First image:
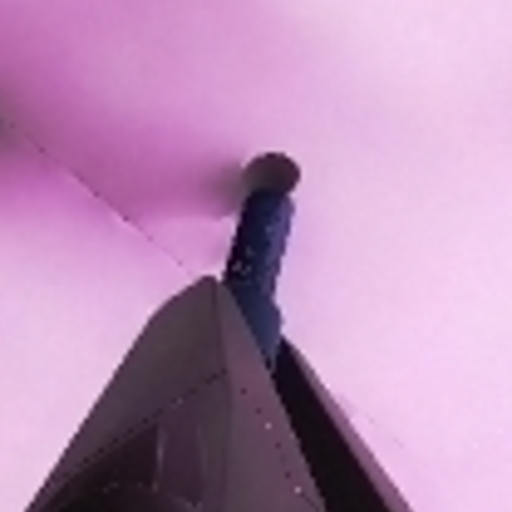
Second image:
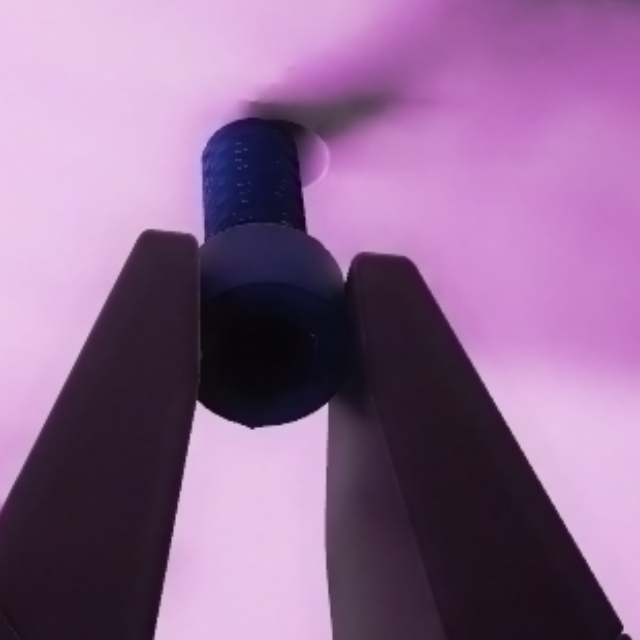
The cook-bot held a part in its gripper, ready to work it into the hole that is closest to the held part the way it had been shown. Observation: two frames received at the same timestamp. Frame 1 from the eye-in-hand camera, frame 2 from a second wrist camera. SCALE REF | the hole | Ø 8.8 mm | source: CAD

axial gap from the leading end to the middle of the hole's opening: 2.5 mm
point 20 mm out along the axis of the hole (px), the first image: (276, 265)
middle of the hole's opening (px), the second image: (274, 158)
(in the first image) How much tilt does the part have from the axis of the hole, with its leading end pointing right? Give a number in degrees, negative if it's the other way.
14
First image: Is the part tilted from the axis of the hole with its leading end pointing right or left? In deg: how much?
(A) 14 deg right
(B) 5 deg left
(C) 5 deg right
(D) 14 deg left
A
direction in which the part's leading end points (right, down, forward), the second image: [-0.03, -0.38, 0.92]
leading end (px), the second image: (249, 156)
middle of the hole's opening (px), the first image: (271, 176)
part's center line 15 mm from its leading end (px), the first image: (248, 283)
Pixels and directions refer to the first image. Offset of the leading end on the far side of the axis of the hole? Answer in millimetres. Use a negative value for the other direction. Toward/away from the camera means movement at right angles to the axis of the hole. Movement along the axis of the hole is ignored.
3.4
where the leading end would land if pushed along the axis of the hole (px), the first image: (268, 194)
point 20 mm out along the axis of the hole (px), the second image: (271, 350)
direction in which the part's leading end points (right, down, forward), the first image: [0.15, -0.62, 0.77]
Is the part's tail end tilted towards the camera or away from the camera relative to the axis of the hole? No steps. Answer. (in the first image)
away
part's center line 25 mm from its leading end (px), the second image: (263, 332)
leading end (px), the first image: (269, 204)
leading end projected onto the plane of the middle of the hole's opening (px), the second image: (250, 134)
